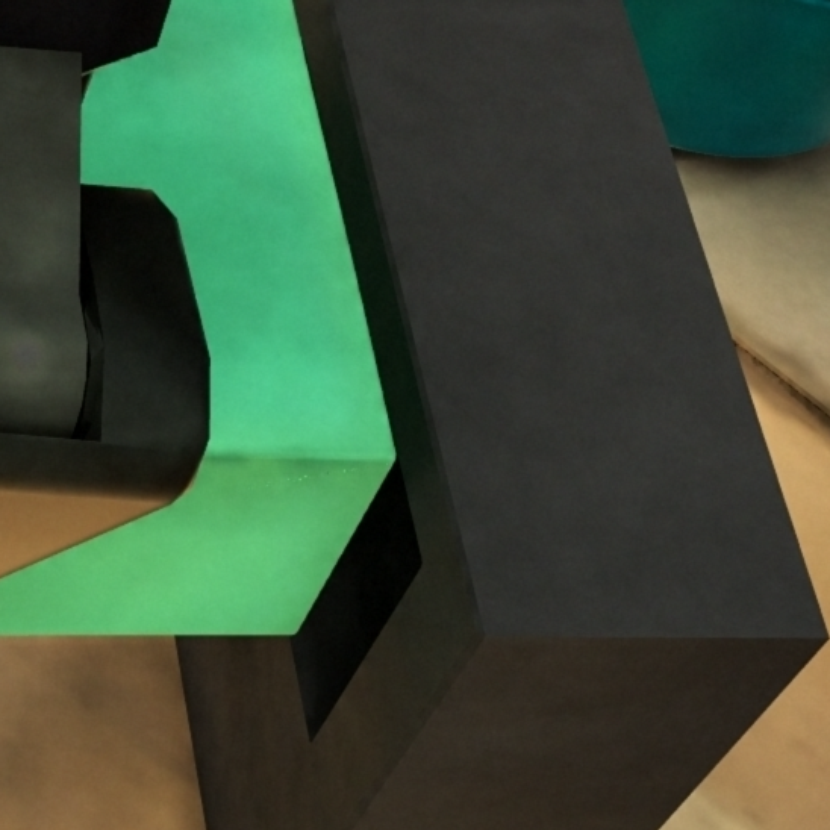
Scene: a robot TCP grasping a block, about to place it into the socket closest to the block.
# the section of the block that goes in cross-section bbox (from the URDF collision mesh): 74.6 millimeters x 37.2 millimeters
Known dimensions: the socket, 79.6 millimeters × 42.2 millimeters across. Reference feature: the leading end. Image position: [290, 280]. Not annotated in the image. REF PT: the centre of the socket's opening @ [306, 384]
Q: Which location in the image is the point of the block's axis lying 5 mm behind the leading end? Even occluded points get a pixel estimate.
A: [249, 278]
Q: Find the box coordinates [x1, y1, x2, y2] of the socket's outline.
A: [213, 35, 423, 745]
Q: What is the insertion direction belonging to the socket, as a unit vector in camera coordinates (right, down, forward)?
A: [0.95, 0.03, 0.32]
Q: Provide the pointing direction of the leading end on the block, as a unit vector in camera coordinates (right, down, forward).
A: [0.95, 0.02, 0.31]
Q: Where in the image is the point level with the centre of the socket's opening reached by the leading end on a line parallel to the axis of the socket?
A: [368, 284]
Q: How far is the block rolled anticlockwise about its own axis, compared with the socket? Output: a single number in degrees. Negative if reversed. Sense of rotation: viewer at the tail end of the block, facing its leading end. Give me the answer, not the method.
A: -1
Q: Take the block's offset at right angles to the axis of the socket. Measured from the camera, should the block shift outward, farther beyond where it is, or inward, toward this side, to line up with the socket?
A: Outward
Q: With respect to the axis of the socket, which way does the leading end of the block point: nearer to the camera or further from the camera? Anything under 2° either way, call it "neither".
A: neither
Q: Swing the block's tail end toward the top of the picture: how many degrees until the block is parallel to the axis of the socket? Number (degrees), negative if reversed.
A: 0
